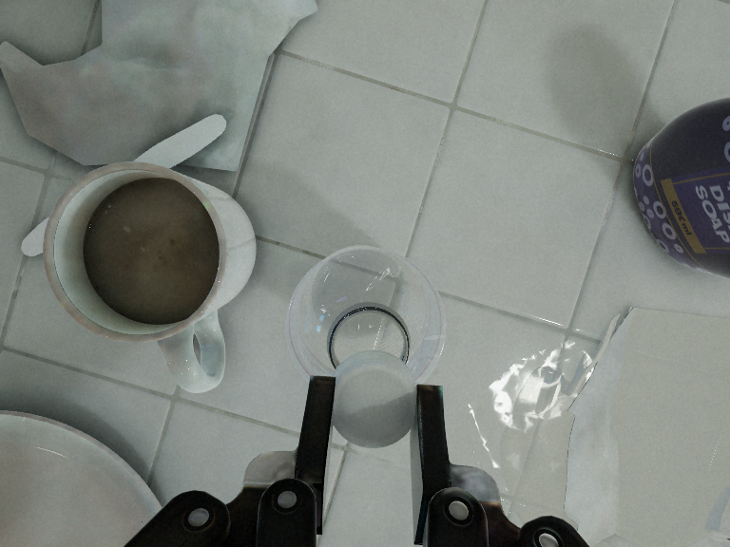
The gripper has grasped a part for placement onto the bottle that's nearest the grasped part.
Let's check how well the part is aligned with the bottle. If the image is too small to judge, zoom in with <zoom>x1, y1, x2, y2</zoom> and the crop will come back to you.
<zoom>290, 277, 560, 547</zoom>
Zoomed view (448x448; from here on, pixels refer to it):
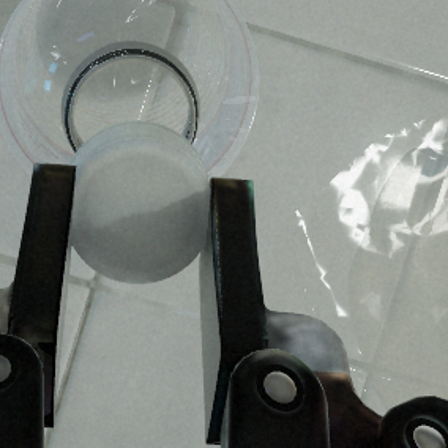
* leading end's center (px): (136, 191)
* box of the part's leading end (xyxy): [64, 120, 209, 261]
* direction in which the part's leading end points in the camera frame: [-0.01, -0.10, 0.99]
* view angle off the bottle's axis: 10 degrees
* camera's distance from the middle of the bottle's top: 19.7 cm

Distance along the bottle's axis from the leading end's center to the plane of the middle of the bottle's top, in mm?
Can't tell exactly when looking along the axis: probably 0 to 18 mm. A side view would settle it.
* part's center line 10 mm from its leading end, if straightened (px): (138, 205)
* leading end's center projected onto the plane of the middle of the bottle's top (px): (135, 177)

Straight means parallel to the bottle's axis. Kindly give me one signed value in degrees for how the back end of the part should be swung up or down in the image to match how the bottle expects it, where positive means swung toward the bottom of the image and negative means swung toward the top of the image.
-3°

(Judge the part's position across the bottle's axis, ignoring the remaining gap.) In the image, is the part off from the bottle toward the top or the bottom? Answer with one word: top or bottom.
bottom
